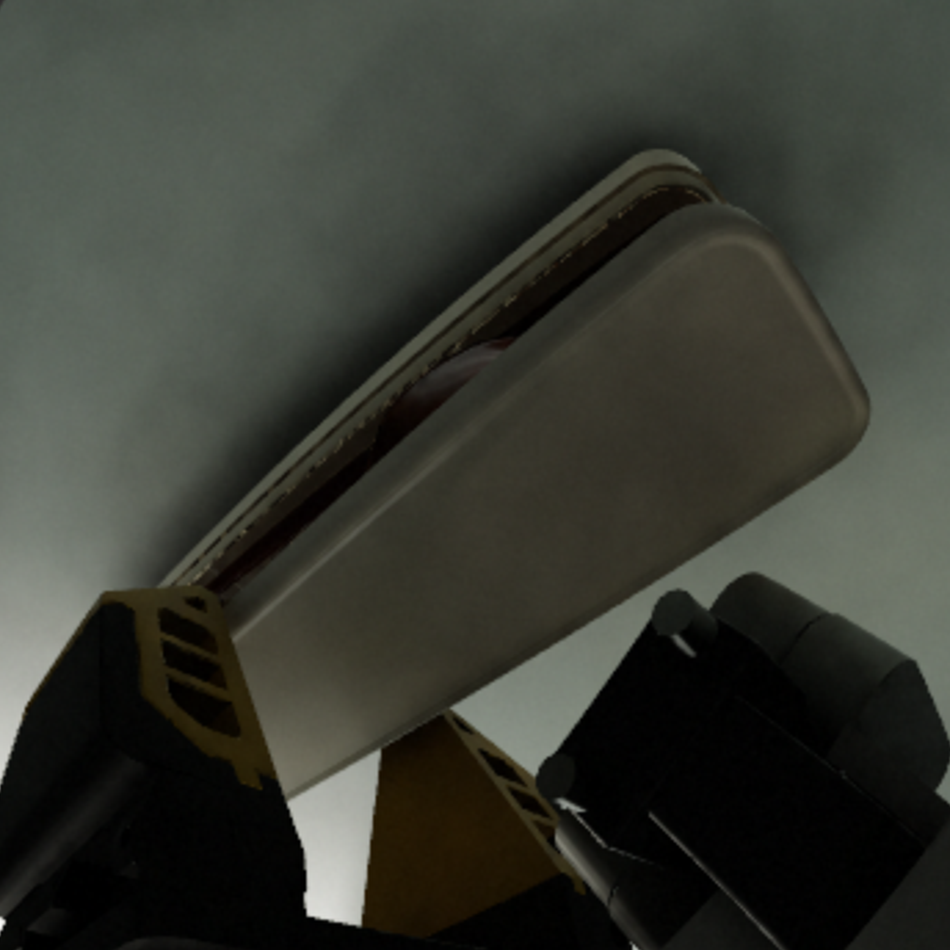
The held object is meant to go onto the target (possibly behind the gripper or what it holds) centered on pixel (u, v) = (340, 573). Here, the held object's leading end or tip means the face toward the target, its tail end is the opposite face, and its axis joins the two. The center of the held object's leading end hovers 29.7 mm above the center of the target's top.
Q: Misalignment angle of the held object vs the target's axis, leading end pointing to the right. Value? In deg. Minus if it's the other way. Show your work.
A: Leading end at (317, 667)
10 mm back along its center line: (318, 707)
If it were straight, that would be at (308, 706)
The difference has a component of 9.9 px to the right
At about 4.83 px/mm, that's 9.9 / 4.83 = 2.0 mm
Its tail end leans asin(2.0 / 10) = 12° that way, so its leading end points to the left
Answer: -12
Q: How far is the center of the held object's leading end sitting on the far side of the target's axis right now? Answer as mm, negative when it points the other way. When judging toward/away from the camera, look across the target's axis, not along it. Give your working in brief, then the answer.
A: Leading end at (317, 667), target at (340, 573)
Gap along the axis ≈ 29.7 mm
Pushed straight on, it lands at (341, 567)
Its miss has a component of 6.1 px nearer to the camera
Scale that way ≈ 2.79 px/mm
Offset = 6.1 / 2.79 = 2.2 mm
Answer: -2.2
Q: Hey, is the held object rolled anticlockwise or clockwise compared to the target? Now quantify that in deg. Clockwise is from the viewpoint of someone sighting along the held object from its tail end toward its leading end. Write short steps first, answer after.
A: Across its leading end, its midline runs from (208, 620) to (409, 707)
Matched to the target, that would run from (207, 621) to (410, 706)
So it's rolled about 1° clockwise
Answer: Clockwise, 1 degree
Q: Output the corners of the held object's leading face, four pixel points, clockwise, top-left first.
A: (22, 809), (722, 168), (868, 407), (170, 851)
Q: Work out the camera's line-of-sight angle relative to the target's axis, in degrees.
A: 48 degrees
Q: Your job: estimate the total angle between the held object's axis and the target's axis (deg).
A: 12 degrees
